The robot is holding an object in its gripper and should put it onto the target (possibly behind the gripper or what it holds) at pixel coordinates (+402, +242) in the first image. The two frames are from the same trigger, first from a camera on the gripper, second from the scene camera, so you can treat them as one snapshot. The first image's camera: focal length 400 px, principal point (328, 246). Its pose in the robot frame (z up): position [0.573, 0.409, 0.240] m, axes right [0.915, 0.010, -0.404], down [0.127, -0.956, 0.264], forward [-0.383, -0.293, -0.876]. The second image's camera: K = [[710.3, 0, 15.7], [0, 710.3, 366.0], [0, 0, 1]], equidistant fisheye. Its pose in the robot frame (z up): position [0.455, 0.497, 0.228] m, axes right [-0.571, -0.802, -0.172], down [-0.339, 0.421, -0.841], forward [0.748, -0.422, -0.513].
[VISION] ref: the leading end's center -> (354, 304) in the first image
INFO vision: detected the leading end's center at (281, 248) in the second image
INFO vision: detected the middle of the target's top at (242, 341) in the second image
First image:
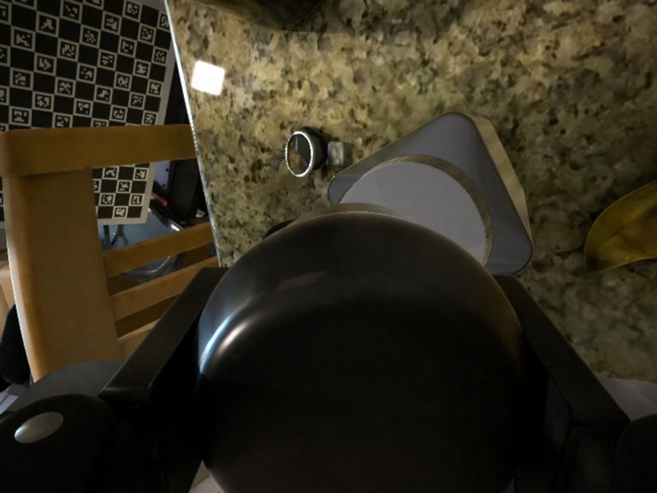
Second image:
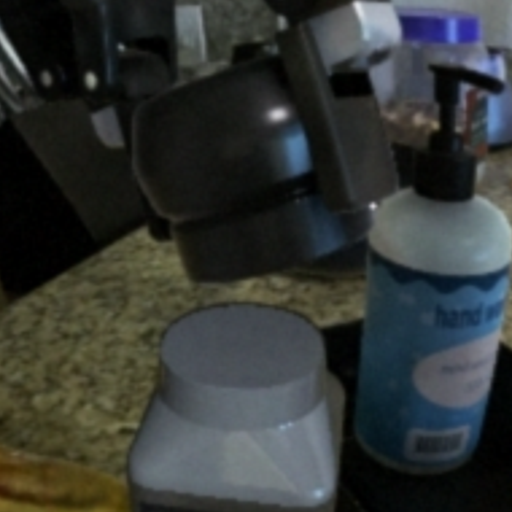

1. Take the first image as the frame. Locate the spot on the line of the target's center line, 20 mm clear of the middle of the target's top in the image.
(380, 264)

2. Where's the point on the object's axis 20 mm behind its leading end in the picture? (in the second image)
(254, 167)

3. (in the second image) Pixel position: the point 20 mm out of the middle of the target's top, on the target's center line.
(240, 266)

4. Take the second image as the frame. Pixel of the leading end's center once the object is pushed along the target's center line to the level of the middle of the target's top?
(280, 332)

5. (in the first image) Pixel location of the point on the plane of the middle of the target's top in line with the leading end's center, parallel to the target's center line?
(382, 272)

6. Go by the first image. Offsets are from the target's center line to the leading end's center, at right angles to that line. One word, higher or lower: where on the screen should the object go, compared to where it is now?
higher

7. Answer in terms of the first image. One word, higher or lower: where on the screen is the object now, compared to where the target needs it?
lower

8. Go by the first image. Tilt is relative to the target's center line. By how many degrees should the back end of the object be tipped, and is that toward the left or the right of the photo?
20°, toward the left.

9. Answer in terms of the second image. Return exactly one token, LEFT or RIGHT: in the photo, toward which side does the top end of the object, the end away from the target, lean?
LEFT

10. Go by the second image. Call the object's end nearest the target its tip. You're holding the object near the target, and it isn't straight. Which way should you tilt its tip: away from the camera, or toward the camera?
away

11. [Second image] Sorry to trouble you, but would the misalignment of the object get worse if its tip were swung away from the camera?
No
